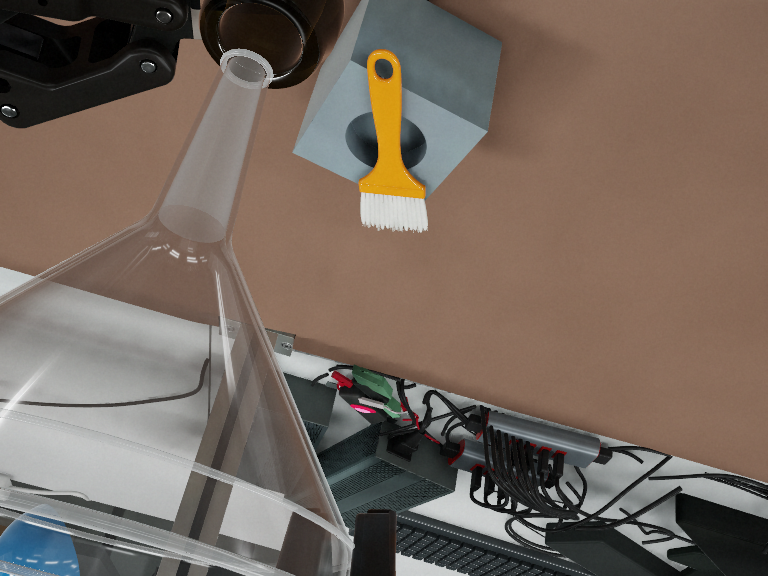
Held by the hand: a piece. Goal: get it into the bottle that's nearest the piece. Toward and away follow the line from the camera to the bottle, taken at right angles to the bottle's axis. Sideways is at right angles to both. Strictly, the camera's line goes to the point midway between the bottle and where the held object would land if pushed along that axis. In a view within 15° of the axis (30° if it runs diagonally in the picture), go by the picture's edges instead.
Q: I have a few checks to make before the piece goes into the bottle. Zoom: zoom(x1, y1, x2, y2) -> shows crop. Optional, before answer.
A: zoom(110, 0, 430, 320)
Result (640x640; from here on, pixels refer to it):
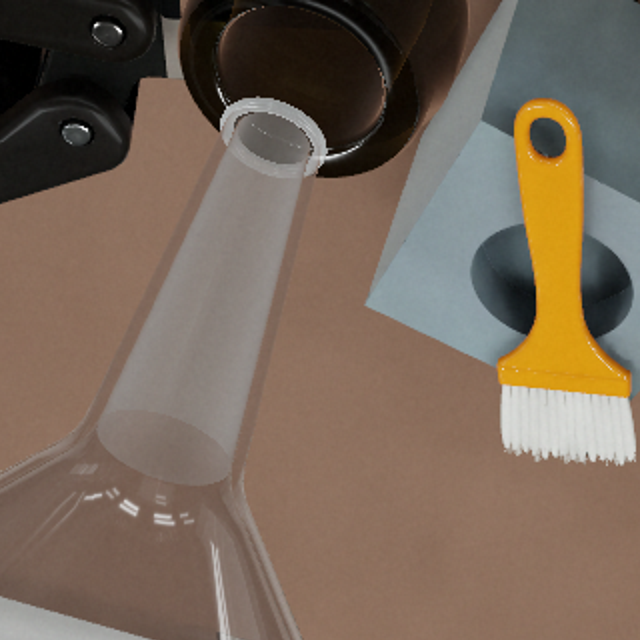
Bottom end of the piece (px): [275, 133]
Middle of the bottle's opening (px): [298, 84]
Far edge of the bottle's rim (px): [274, 143]
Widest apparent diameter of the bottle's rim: 183 px
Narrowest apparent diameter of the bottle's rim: 132 px
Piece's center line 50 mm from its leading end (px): [140, 508]
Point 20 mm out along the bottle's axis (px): [249, 204]
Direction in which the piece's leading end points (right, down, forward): [0.20, -0.87, 0.46]
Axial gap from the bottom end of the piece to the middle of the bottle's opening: 6 mm
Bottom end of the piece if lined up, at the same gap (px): [285, 115]
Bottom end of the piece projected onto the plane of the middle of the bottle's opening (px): [288, 101]

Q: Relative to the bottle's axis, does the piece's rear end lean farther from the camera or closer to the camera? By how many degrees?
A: Farther, 7 deg

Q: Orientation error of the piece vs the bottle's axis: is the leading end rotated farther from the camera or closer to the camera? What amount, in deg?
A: Closer, 7 deg

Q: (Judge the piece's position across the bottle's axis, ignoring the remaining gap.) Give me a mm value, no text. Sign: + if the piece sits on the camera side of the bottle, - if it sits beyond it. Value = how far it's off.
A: -3

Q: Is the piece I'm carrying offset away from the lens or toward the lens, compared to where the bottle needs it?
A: It's offset away from the lens.
